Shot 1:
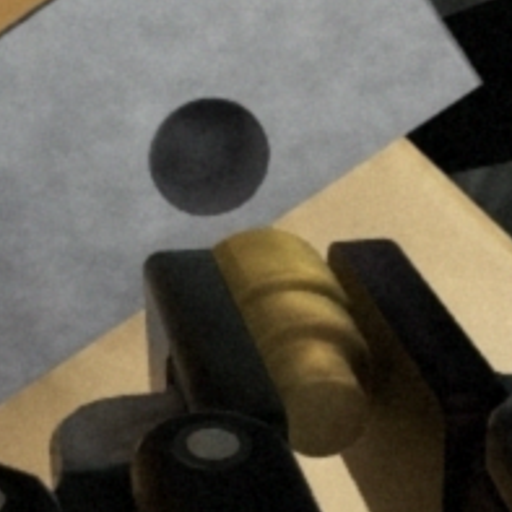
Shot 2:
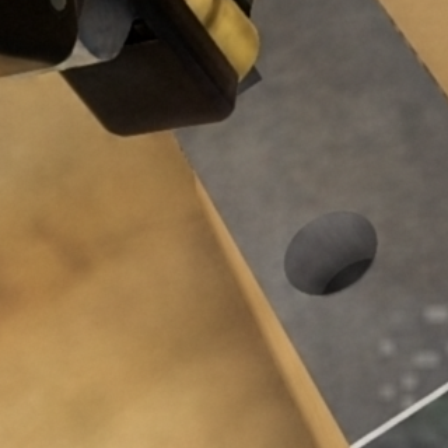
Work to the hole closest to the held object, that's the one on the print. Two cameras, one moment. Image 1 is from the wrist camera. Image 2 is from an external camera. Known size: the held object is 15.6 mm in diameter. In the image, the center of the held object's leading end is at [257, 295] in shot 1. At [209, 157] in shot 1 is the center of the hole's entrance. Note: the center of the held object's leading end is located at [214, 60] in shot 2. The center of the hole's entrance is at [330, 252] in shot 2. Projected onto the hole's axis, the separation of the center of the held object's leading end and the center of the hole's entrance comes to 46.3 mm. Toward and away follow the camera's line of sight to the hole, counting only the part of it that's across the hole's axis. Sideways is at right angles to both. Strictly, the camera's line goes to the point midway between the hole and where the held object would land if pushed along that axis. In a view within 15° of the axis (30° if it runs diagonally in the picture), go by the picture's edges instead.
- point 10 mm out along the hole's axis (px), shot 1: [225, 182]
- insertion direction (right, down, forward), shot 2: [0.43, 0.57, 0.70]
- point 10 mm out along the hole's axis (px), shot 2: [305, 219]
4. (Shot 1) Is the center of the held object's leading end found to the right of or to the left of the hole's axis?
left
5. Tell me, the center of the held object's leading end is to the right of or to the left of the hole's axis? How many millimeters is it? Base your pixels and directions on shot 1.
left, 4.7 mm
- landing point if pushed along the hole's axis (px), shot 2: [335, 228]
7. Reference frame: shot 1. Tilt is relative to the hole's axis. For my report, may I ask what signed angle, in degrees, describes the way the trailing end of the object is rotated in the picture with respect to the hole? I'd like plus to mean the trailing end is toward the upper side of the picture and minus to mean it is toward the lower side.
-4°
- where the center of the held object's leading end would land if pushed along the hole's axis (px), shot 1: [173, 157]
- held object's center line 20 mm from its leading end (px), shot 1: [310, 393]
